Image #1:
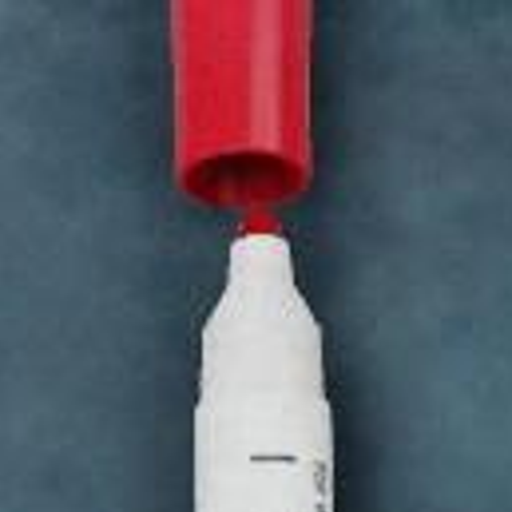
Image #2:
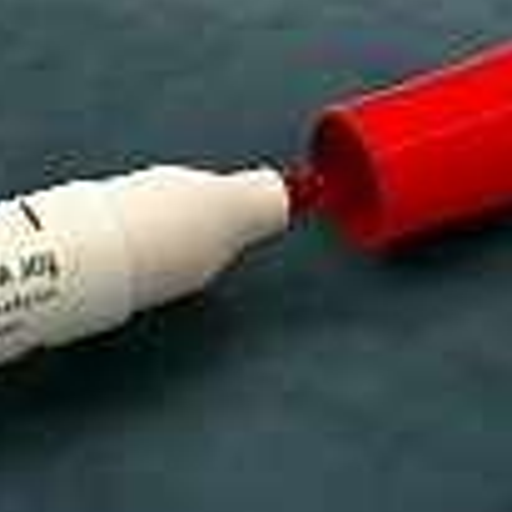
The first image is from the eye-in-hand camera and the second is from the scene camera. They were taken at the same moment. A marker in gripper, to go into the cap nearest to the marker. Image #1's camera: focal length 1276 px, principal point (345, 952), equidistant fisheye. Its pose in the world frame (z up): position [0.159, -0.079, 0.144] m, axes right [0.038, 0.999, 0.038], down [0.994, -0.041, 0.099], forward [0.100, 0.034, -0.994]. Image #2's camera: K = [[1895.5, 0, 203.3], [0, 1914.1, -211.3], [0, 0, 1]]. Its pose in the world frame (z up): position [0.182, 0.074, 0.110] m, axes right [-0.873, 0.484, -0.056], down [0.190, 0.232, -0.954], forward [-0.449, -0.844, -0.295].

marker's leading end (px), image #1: (259, 203)
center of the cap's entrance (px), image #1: (243, 180)
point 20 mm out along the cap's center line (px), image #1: (246, 333)
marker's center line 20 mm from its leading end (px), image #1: (261, 359)
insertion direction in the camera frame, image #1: [-0.04, -0.99, -0.10]
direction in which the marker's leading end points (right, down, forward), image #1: [-0.03, -1.00, -0.08]
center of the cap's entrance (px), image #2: (345, 178)
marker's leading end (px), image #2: (322, 183)
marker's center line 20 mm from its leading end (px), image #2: (155, 234)
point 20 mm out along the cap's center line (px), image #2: (183, 233)
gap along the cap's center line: 4.0 mm
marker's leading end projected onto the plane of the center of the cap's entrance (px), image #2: (354, 173)
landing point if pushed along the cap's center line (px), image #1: (259, 173)
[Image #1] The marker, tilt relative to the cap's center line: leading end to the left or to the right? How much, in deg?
right, 1°
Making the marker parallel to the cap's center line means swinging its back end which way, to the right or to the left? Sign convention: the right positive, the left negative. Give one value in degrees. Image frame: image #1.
+1
